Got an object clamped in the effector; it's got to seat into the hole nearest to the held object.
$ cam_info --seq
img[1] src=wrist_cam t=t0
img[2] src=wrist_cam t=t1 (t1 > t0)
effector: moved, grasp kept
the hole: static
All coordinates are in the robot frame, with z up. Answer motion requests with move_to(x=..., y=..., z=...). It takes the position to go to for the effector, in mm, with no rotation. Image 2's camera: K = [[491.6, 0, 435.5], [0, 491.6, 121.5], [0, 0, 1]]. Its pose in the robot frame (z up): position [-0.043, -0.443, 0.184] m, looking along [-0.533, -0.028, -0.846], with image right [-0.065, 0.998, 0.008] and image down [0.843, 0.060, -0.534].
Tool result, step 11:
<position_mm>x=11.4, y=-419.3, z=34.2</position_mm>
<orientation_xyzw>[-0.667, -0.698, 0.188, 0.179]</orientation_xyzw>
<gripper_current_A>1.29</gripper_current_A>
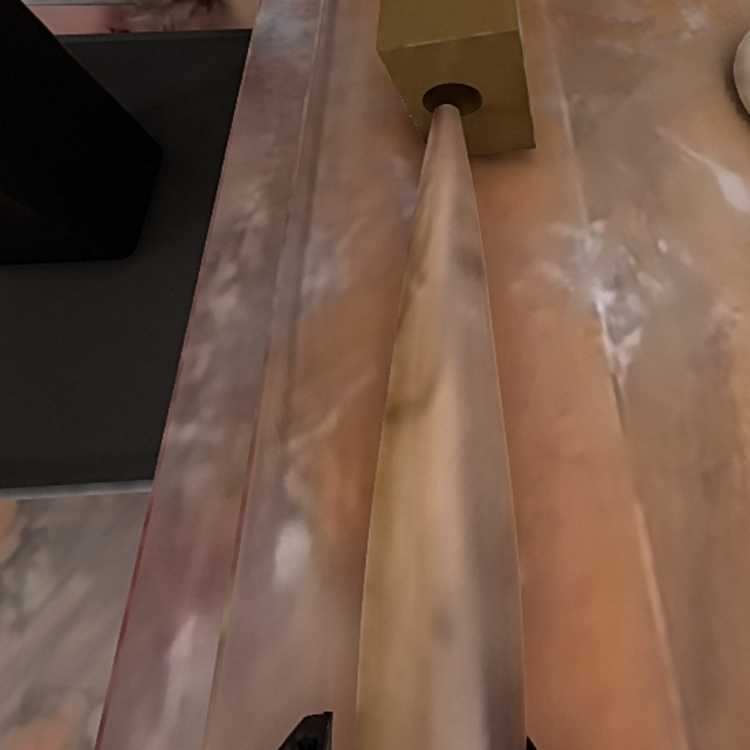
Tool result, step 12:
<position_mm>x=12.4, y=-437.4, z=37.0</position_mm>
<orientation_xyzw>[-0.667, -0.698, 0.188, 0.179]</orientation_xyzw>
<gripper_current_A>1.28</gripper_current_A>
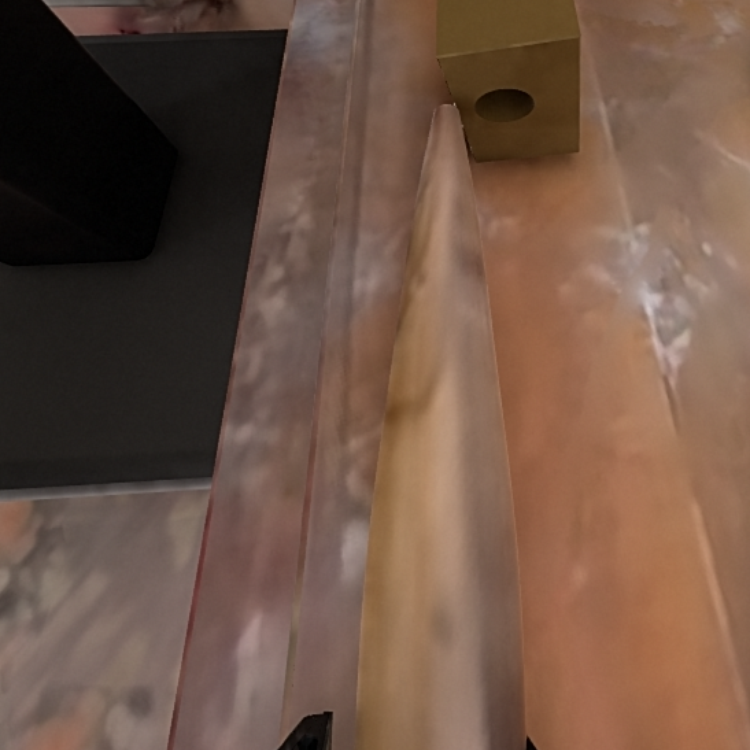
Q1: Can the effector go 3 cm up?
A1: move_to(x=12.4, y=-437.4, z=67.0)

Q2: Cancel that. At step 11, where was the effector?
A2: x=11.4, y=-419.3, z=34.2

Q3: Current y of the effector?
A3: -437.4
